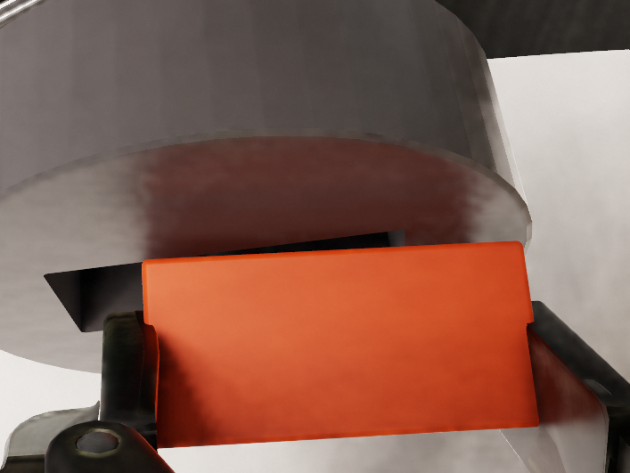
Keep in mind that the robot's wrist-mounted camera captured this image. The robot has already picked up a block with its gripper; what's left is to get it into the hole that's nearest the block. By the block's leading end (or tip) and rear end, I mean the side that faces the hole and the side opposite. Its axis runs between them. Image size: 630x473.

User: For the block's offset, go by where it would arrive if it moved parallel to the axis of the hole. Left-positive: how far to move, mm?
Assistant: 15.9 mm
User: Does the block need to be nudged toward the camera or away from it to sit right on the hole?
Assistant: Away from it
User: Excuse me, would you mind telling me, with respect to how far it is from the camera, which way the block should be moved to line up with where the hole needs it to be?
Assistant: Farther from the camera
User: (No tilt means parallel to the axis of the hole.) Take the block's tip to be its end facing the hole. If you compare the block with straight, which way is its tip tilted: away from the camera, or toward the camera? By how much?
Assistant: Toward the camera, 16 degrees
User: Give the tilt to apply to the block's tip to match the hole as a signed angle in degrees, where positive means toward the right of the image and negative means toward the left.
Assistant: -3°
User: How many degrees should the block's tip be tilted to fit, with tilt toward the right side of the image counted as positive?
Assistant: -3°
